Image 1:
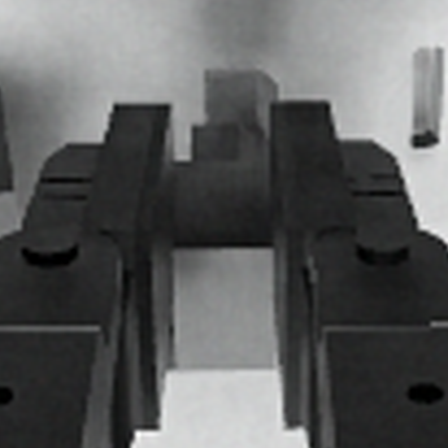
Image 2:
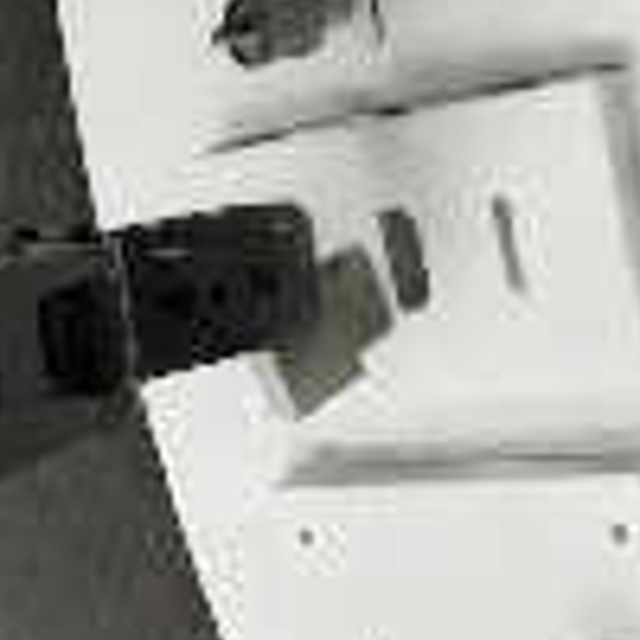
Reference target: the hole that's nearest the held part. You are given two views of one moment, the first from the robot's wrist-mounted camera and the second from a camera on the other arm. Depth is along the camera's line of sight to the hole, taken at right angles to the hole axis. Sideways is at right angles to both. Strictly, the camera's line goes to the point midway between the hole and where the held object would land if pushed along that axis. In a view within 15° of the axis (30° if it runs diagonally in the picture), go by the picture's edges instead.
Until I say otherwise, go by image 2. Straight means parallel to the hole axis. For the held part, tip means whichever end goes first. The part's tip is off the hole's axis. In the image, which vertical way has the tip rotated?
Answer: Up
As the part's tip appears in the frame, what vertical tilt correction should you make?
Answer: Tip tilted down
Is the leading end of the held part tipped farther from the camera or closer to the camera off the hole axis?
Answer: closer
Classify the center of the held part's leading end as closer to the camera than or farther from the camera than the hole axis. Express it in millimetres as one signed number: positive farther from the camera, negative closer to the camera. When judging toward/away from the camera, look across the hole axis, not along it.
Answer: 4.7
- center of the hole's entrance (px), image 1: (243, 126)
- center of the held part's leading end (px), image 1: (224, 172)
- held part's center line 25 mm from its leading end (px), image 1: (224, 307)
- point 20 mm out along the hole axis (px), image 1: (283, 202)
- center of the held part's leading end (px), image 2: (372, 288)
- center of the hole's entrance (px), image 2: (405, 258)
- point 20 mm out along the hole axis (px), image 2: (330, 294)
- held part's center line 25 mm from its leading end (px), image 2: (266, 359)
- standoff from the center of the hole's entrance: 6.2 mm
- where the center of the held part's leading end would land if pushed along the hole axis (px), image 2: (394, 277)
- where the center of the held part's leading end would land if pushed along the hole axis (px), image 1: (214, 149)
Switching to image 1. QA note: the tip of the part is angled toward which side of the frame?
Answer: Right
